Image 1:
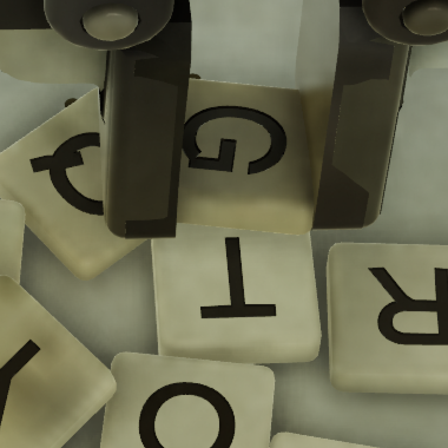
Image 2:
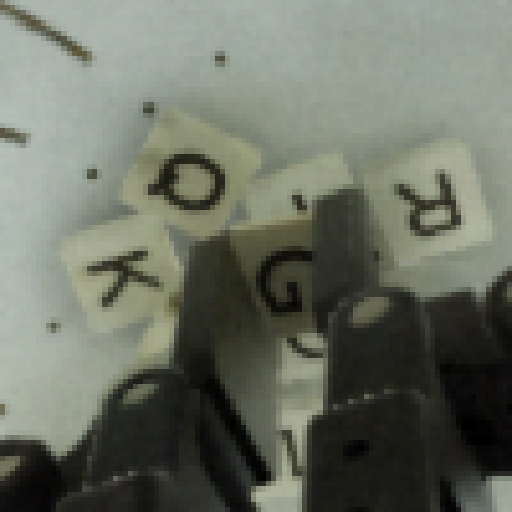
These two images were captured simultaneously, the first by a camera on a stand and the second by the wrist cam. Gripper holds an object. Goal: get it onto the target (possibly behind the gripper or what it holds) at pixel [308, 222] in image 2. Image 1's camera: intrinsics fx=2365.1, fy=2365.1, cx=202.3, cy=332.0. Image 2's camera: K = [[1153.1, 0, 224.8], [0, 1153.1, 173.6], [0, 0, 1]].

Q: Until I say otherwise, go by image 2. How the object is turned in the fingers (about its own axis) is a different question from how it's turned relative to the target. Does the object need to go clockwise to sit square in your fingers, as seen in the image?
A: No
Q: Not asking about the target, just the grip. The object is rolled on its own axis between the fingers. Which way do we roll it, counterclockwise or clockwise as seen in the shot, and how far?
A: Counterclockwise, 10°
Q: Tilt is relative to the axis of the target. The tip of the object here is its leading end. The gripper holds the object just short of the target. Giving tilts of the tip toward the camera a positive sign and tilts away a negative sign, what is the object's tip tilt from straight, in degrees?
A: -7°
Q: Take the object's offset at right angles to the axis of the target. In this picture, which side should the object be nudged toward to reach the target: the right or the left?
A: It should be nudged toward the right.
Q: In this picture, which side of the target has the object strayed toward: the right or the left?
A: It has strayed toward the left.
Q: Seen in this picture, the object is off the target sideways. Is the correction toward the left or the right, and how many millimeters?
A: Toward the right, 2 mm
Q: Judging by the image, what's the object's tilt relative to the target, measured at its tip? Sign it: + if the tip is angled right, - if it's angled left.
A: 3°
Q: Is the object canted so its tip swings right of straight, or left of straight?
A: Right
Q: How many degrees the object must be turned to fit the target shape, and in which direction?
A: 10° counterclockwise
